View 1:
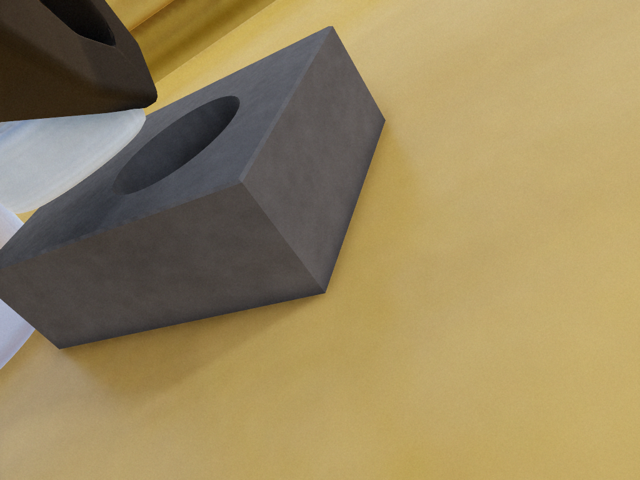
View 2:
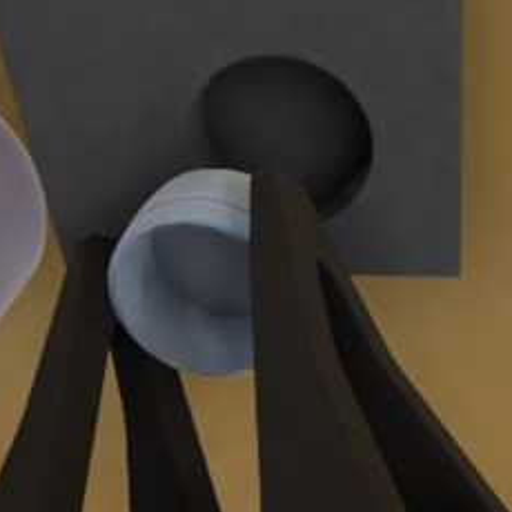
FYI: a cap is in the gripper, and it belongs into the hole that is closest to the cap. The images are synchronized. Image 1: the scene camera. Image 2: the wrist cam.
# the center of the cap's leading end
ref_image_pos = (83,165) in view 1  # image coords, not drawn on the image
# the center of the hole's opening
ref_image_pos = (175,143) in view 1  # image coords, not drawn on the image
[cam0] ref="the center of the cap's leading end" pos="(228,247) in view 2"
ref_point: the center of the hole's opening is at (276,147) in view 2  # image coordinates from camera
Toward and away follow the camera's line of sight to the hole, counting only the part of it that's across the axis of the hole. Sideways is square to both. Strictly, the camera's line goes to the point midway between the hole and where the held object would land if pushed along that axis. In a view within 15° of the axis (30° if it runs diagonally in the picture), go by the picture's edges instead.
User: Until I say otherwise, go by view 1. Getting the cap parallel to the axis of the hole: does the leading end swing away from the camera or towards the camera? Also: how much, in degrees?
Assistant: away, 3 deg
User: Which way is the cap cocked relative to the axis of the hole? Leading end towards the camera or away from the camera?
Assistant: towards
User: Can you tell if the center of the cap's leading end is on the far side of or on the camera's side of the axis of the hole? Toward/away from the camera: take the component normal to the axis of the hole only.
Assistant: camera's side
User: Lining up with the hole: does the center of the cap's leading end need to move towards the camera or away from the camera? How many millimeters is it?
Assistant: away, 4 mm
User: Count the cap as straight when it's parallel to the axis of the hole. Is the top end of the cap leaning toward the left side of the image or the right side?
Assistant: Right side
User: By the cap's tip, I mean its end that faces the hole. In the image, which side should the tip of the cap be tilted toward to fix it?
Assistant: Right
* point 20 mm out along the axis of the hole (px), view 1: (114,66)
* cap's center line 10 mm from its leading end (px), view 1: (49,125)
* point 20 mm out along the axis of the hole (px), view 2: (252,201)
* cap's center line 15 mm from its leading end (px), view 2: (203,290)
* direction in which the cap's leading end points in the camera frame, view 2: [0.26, -0.48, 0.84]
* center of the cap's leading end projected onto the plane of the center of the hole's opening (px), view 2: (239,222)
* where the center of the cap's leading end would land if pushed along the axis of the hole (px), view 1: (113,198)
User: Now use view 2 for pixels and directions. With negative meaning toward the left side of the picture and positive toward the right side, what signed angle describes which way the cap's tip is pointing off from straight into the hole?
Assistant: +3°
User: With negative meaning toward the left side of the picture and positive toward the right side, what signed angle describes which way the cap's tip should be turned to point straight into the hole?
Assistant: -3°
